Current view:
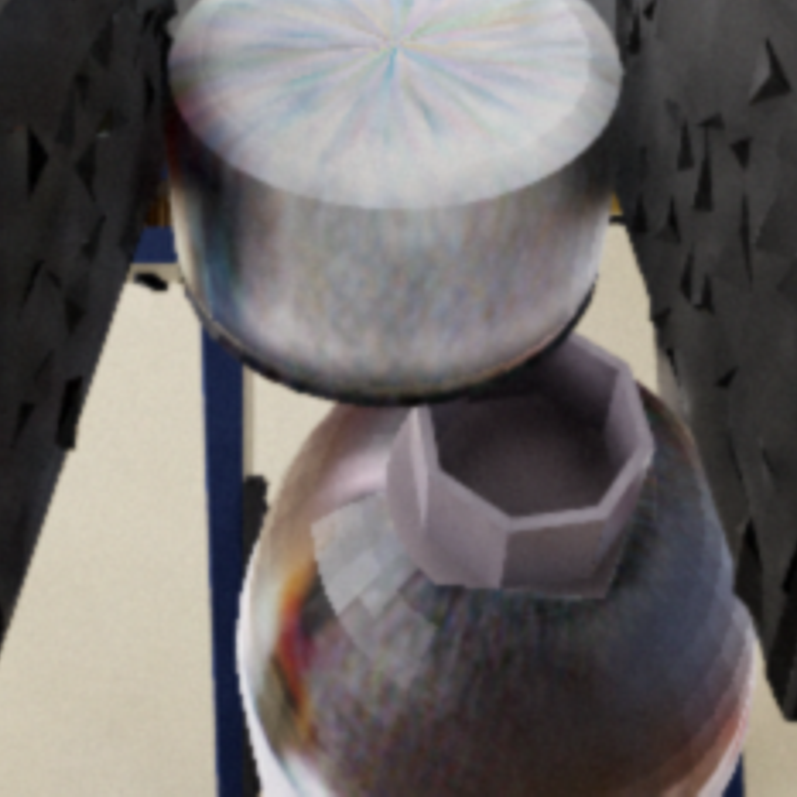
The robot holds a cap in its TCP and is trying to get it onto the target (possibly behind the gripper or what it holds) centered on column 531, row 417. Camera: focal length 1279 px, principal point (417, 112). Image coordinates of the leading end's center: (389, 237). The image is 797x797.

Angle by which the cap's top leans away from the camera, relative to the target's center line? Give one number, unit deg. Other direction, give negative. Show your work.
If it were straight, the cap would be seen about 37° from end-on
It's seen about 45° from end-on
Its top leans 45 - 37 = 8° away from the camera, so its leading end points toward the camera
So: 8
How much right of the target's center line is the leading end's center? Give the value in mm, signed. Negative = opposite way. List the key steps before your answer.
Leading end at (389, 237), target at (531, 417)
Gap along the axis ≈ 46.3 mm
Pushed straight on, it lands at (384, 508)
Its miss has a component of 136.7 px left
Scale that way ≈ 9.45 px/mm
Offset = 136.7 / 9.45 = 14.5 mm
So: -14.5
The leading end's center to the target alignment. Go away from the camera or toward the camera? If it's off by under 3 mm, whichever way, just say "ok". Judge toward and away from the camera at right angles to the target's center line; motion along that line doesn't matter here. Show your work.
Leading end at (389, 237), target at (531, 417)
Gap along the axis ≈ 46.3 mm
Pushed straight on, it lands at (384, 508)
Its miss has a component of 109.0 px toward the camera
Scale that way ≈ 8.66 px/mm
Offset = 109.0 / 8.66 = 12.6 mm
So: Away
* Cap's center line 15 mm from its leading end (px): (392, 83)
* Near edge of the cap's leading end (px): (356, 406)
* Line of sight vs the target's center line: 30 degrees
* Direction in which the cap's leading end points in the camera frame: [-0.03, 0.77, 0.63]
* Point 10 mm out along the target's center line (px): (541, 369)
